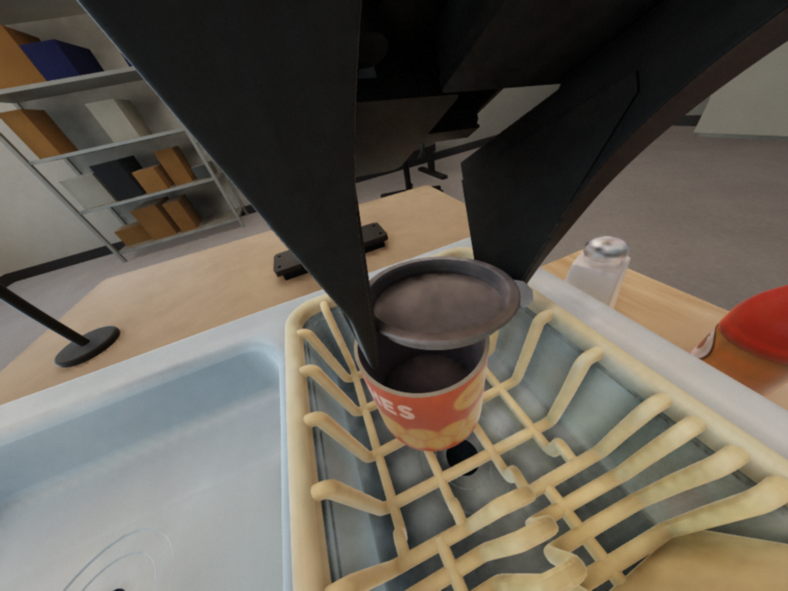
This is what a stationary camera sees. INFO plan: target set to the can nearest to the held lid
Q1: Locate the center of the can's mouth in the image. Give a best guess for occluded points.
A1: [418, 335]
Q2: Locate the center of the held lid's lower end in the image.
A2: [435, 304]
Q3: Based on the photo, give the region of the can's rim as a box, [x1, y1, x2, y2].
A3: [357, 294, 485, 394]
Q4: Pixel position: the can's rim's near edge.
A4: [424, 394]
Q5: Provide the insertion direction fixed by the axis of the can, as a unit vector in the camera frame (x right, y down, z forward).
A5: [0.17, 0.76, 0.63]
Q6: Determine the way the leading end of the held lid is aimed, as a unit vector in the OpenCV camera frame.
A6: [0.13, 0.84, 0.53]
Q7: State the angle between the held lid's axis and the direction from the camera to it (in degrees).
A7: 55°
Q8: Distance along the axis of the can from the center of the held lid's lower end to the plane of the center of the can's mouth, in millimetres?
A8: 13 mm
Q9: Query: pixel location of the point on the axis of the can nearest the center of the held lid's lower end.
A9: [415, 314]
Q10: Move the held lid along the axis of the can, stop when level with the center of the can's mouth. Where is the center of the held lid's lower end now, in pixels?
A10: [437, 324]
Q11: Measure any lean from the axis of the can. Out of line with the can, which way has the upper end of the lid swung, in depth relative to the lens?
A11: Away from the lens
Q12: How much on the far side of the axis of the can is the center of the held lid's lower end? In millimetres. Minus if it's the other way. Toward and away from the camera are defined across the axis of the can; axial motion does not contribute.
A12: 5
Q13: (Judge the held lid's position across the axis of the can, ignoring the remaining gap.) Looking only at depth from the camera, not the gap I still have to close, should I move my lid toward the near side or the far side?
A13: Toward the near side.
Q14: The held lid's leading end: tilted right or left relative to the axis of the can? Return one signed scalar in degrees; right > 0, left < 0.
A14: -2
